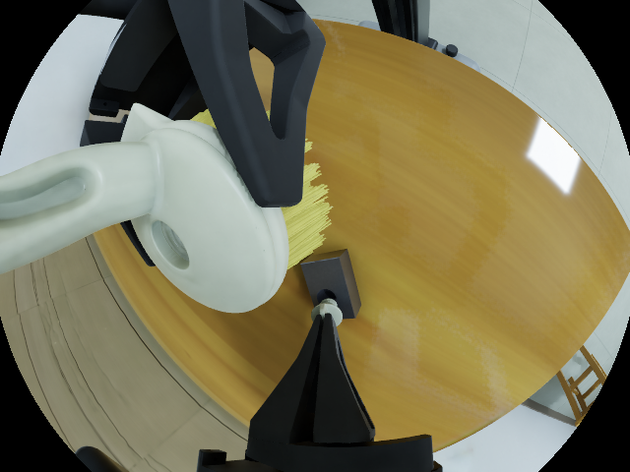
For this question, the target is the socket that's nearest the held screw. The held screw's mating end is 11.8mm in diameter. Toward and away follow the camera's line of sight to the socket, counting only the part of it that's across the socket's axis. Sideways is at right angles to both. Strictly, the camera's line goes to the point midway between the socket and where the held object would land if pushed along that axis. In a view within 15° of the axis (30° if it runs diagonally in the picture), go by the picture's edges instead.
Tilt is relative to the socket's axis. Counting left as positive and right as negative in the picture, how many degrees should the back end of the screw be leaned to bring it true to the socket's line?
13°
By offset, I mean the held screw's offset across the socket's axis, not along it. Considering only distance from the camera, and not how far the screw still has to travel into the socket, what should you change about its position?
Move it closer to the camera
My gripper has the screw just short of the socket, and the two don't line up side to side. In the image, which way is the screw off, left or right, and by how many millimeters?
Right, 3.8 mm
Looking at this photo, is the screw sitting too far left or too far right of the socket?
It's sitting too far right.
